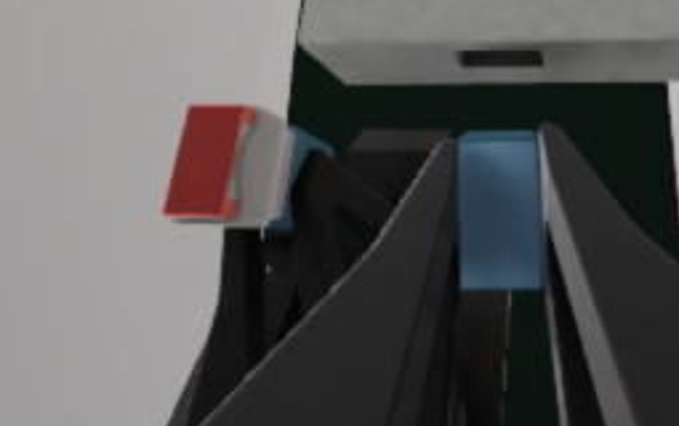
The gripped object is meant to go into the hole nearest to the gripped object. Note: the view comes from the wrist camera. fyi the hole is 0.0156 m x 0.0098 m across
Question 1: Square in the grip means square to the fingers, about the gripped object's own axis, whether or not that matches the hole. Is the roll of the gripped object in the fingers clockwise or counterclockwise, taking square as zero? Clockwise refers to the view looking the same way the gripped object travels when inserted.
Counterclockwise
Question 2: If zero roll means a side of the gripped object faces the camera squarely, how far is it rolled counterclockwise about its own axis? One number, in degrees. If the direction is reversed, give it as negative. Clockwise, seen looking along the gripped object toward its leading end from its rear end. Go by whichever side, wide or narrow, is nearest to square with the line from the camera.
6.2
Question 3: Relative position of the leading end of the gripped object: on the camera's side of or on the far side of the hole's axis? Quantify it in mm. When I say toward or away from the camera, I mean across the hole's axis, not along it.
Camera's side, 0.3 mm
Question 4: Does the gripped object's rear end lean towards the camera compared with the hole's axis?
No
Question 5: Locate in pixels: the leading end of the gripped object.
(498, 133)
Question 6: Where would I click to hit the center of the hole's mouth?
(499, 59)
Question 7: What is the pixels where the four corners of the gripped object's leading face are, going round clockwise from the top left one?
(451, 136), (460, 131), (541, 130), (539, 134)
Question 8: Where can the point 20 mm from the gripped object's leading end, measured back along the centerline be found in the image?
(501, 259)
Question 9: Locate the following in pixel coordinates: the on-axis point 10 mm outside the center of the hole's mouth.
(498, 114)
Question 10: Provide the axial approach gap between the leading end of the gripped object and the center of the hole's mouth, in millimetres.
13.2 mm
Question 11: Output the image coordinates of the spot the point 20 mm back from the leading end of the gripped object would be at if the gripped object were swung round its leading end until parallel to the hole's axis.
(494, 264)
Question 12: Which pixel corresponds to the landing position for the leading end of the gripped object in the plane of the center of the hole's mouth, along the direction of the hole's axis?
(500, 58)
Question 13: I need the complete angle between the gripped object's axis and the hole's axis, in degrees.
16.9°
